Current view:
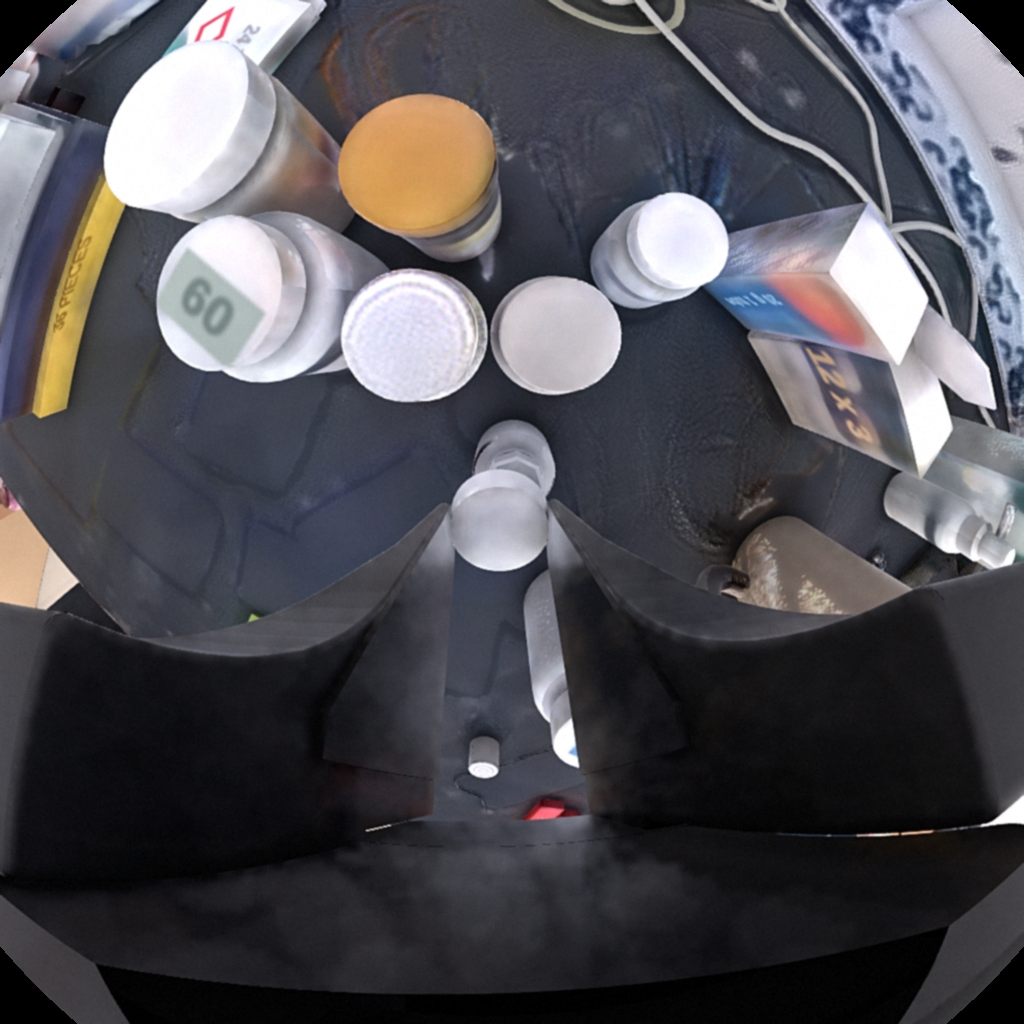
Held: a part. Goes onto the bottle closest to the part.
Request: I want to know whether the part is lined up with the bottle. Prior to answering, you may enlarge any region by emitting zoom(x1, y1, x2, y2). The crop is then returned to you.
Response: zoom(410, 380, 610, 580)
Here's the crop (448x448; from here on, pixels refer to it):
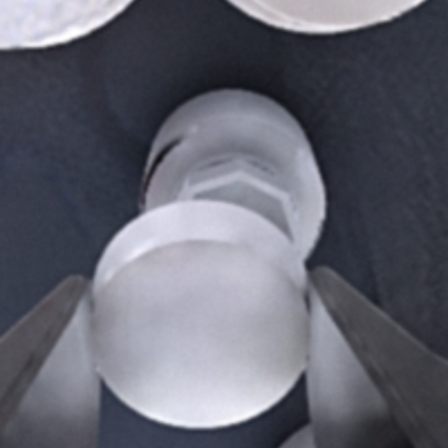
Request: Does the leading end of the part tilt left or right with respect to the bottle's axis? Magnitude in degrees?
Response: 0 degrees
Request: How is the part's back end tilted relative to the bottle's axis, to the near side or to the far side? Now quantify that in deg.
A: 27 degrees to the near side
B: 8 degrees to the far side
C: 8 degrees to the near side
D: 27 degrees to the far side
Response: B
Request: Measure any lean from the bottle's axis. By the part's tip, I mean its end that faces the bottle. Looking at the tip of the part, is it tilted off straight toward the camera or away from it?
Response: Toward
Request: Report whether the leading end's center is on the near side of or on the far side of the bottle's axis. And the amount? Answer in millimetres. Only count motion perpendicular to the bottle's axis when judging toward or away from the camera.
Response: 5.1 mm to the near side
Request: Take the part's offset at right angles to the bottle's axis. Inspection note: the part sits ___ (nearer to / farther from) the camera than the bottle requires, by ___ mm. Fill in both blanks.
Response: Nearer to, 5.1 mm
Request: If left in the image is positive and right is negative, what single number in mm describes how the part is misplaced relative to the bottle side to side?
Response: +5.1 mm
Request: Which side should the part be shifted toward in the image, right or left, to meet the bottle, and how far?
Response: Right, 5.1 mm
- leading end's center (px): (200, 292)
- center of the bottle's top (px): (234, 237)
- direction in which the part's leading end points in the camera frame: [-0.03, -0.51, 0.86]
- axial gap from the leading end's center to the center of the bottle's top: 34.4 mm
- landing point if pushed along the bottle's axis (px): (201, 208)
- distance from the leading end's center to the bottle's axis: 7.2 mm
